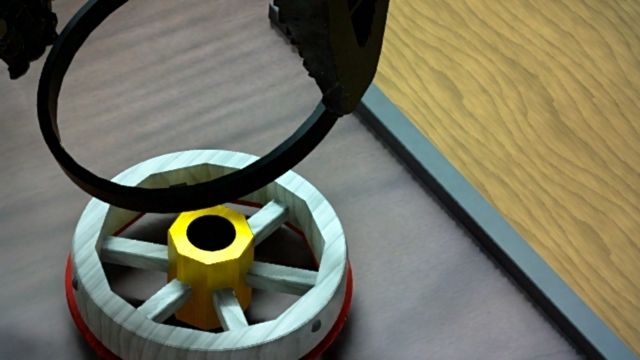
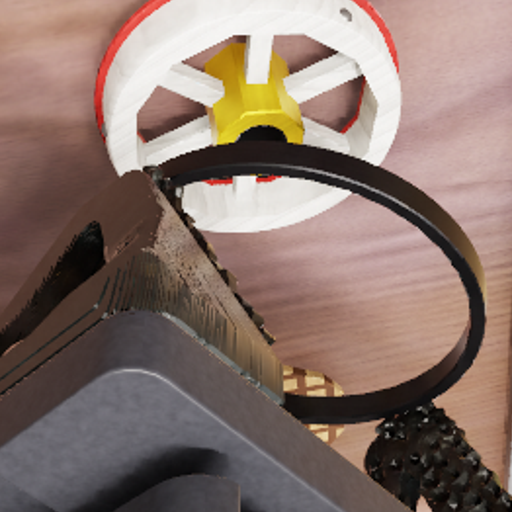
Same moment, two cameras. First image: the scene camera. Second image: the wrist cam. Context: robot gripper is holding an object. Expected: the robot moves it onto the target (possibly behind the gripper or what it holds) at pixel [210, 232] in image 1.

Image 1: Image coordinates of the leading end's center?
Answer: (200, 80)
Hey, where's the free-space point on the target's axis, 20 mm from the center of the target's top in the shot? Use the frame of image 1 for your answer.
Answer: (212, 173)
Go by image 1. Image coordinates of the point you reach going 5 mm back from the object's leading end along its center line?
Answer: (193, 65)
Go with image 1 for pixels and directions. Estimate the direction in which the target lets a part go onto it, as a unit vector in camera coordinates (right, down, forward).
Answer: [-0.07, 0.70, 0.71]
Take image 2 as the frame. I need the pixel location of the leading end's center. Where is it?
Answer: (291, 287)
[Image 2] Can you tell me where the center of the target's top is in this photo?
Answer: (259, 145)
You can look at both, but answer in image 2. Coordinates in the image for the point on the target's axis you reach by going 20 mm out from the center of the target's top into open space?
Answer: (275, 211)
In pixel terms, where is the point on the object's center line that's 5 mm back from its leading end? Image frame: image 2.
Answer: (286, 307)
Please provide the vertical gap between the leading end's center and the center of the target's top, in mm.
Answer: 45 mm
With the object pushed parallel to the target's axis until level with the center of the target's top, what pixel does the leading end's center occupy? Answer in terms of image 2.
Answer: (252, 127)
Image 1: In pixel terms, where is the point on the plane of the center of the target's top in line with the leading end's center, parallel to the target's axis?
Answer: (196, 219)
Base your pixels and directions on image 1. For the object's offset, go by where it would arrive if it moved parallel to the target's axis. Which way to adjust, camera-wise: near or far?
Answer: Near.
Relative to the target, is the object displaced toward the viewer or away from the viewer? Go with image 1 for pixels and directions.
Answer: Away from the viewer
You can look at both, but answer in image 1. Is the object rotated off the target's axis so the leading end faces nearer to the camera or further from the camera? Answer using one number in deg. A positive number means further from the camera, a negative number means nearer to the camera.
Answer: 7
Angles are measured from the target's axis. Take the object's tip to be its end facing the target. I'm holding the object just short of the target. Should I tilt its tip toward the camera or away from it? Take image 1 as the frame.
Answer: Toward the camera.
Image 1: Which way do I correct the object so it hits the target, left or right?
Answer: right
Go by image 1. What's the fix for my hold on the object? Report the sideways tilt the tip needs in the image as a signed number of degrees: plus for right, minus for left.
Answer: -19°
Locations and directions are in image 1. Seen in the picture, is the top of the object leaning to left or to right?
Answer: left
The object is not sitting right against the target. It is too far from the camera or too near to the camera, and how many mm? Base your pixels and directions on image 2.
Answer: Too near to the camera, by 6 mm.
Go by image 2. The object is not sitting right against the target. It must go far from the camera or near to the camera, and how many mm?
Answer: Far from the camera, by 6 mm.
